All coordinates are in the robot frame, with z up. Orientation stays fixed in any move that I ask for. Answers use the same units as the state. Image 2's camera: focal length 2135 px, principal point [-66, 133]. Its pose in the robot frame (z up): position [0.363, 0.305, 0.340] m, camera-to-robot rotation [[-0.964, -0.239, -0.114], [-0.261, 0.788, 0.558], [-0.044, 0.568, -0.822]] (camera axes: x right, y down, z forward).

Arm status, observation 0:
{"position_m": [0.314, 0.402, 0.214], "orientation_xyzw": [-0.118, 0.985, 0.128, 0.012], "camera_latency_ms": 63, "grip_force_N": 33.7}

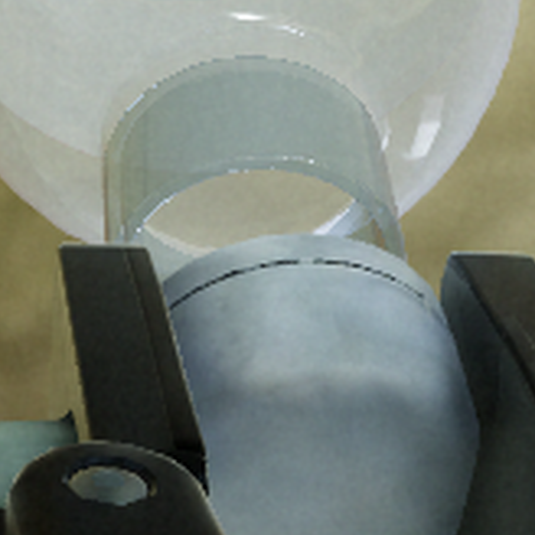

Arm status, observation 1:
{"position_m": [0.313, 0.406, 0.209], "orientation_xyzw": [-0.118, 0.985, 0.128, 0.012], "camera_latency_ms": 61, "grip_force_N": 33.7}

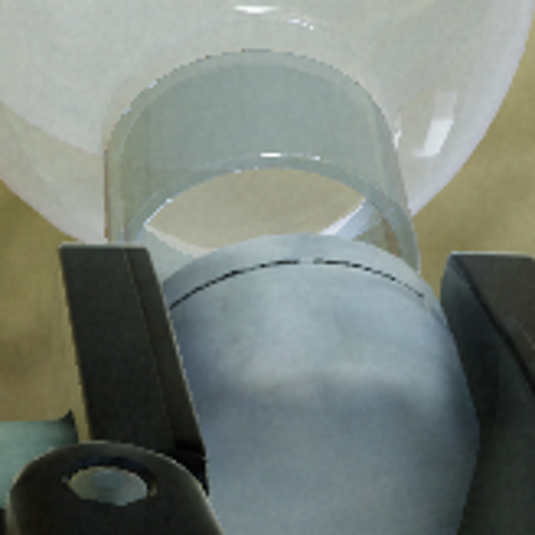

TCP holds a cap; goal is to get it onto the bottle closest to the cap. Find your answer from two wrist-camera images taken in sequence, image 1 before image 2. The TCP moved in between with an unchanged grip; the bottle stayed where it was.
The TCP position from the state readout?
[0.313, 0.406, 0.209]
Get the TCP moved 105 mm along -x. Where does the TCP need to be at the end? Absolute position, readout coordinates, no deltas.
[0.208, 0.406, 0.209]
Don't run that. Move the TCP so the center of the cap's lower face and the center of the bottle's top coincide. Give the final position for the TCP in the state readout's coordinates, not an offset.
[0.313, 0.406, 0.199]
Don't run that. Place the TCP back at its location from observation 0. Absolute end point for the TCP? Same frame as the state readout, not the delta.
[0.314, 0.402, 0.214]
